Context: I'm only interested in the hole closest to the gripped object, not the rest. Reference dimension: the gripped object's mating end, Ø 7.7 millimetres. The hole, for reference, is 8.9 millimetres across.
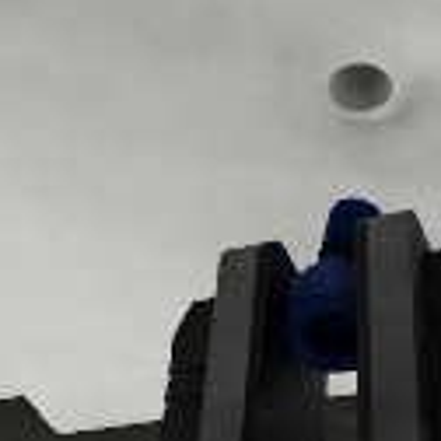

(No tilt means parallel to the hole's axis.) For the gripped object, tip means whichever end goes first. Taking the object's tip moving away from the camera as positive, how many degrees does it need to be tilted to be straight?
-17°
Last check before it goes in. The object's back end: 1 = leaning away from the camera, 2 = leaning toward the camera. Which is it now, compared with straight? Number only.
2
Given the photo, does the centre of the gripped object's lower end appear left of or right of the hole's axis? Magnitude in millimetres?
left, 0.1 mm
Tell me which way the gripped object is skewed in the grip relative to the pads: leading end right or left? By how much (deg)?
right, 1°
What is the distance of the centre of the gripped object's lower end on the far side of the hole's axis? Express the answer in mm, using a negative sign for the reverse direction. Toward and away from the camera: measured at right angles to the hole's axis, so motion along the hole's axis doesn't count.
5.4
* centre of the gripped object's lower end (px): (356, 220)
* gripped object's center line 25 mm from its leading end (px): (333, 327)
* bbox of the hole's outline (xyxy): [328, 65, 391, 111]
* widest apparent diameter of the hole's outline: 63 px
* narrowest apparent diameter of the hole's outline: 46 px
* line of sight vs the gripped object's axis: 32°
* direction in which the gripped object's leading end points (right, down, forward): [0.13, -0.55, 0.83]
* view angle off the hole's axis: 43°
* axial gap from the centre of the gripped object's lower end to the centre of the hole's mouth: 20.2 mm
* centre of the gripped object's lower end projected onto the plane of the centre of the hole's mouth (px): (358, 116)
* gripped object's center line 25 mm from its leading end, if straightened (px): (353, 371)
